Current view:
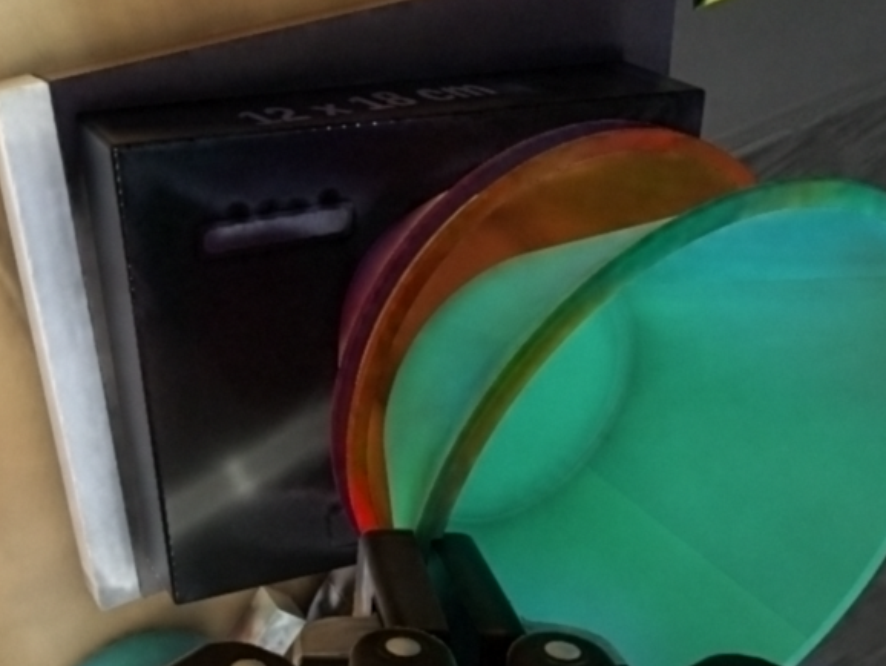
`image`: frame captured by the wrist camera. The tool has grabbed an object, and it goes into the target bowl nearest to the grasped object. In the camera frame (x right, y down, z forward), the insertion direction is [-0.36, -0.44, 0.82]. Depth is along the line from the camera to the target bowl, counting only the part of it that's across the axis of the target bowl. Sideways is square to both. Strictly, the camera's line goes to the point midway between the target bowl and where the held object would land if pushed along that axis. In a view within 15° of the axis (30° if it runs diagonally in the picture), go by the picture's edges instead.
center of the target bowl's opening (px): (585, 402)
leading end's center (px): (508, 392)
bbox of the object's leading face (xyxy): [381, 249, 625, 518]
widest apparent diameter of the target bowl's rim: 504 px
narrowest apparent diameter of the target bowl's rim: 352 px
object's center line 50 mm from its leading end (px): (675, 506)
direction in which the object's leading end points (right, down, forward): [-0.41, -0.47, 0.78]
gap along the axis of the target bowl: 4.0 mm
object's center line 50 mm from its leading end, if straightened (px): (667, 497)
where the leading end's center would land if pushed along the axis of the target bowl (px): (498, 385)
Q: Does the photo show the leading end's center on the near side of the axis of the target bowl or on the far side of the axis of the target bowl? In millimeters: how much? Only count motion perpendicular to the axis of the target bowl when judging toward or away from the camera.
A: near side, 24.8 mm
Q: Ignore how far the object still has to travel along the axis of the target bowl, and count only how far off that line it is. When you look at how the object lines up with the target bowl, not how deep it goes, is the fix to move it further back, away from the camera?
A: Yes
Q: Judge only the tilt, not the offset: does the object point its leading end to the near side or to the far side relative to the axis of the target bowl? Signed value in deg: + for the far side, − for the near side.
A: -4
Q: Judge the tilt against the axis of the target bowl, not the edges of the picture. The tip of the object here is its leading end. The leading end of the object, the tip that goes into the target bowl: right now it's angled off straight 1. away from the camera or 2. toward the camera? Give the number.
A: 2
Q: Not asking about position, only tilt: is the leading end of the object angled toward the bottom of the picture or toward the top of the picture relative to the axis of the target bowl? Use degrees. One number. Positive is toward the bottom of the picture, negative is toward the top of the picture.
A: -1
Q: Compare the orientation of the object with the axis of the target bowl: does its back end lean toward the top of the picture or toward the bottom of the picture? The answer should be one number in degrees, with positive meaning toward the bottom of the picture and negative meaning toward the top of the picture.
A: 1
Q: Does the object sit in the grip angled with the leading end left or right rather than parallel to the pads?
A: left
